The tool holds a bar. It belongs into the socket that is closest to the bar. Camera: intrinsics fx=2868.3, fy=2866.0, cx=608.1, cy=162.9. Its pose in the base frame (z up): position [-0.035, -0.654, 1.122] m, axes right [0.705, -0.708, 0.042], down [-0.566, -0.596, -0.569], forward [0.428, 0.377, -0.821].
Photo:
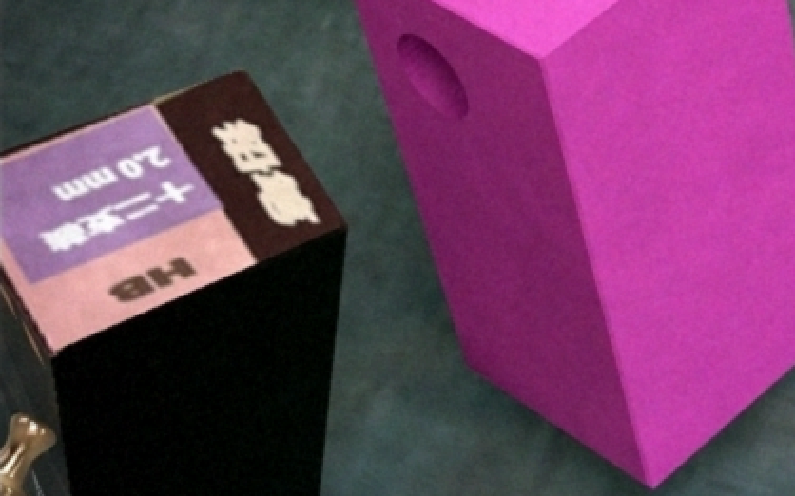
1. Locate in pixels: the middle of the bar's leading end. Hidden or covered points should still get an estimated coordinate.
(39, 420)

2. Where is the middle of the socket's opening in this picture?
(433, 76)

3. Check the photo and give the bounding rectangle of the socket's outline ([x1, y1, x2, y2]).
[398, 33, 468, 119]

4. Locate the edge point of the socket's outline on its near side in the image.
(449, 63)

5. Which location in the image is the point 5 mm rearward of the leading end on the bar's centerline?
(22, 447)

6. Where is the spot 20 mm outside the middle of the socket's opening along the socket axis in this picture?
(347, 141)

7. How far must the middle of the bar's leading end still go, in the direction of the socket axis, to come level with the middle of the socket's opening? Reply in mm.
91 mm

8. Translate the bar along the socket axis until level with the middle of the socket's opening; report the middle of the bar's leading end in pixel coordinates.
(448, 108)

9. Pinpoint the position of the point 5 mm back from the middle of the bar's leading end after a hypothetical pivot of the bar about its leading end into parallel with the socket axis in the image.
(15, 439)

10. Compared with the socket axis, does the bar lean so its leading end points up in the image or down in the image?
up

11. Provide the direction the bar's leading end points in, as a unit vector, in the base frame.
[0.93, 0.22, 0.30]

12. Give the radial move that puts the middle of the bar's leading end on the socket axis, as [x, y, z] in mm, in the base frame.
[0.0, 3.9, 5.5]

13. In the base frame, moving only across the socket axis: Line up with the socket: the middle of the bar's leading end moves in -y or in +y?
+y

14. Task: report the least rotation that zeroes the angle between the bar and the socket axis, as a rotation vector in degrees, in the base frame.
[0, 18, -13]

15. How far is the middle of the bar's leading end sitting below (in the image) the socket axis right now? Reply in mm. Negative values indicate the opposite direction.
6

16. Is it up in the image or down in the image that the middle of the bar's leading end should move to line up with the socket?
up

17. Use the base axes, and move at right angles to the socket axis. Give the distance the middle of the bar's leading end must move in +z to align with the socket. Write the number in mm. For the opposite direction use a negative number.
5

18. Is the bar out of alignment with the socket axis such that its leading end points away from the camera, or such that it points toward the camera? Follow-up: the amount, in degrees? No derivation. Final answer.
toward, 10°

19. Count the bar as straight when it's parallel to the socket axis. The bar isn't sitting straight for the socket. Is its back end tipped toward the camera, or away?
Away

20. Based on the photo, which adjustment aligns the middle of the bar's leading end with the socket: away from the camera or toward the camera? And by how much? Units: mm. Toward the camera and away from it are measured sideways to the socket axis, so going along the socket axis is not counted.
toward, 3 mm

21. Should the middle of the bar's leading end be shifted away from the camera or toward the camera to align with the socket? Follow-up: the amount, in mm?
toward, 3 mm
